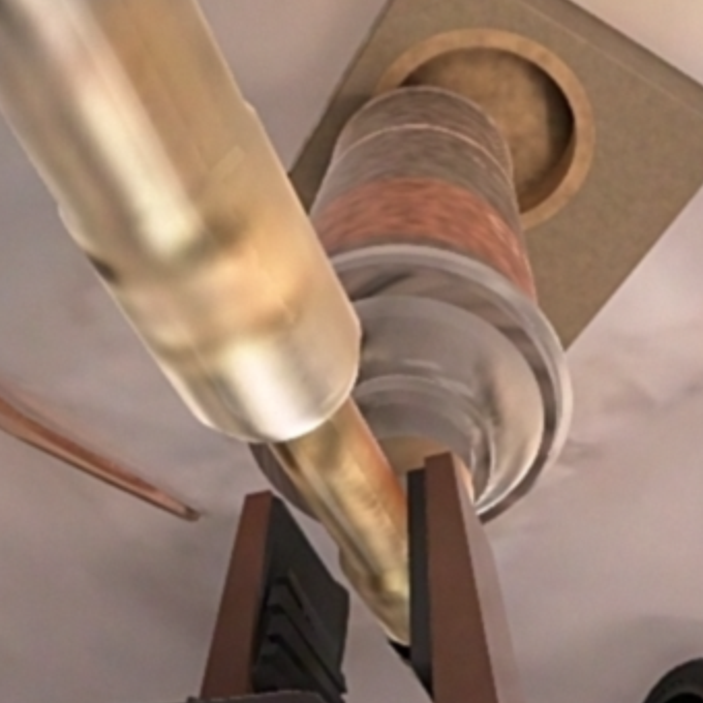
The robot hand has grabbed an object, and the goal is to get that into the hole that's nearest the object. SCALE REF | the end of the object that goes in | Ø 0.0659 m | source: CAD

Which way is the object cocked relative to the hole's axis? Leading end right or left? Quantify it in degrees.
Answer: Left, 2 deg

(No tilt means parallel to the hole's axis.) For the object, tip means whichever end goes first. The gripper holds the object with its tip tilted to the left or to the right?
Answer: The tip is tilted to the left.

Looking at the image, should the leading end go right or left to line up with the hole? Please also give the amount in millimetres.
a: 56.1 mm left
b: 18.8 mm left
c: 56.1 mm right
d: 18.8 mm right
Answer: d

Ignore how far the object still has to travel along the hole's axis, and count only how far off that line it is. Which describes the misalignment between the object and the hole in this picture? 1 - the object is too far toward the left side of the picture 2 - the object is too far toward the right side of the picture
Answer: 1

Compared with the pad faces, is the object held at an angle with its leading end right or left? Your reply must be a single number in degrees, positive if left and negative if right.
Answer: 1

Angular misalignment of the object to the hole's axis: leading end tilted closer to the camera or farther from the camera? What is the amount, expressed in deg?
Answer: Farther, 10 deg

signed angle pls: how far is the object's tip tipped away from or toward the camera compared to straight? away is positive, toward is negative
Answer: +10°

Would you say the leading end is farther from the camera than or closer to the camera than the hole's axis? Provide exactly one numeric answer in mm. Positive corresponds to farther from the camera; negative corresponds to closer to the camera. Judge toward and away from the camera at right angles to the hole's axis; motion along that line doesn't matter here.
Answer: 15.1

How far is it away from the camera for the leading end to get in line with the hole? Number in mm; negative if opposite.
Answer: -15.1
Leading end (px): [421, 174]
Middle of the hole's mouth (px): [479, 138]
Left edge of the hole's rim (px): [384, 123]
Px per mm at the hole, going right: 2.8
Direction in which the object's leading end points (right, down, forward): [0.00, -0.33, 0.94]
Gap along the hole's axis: 5.8 mm
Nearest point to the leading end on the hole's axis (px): [479, 144]
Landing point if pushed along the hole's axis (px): [423, 166]
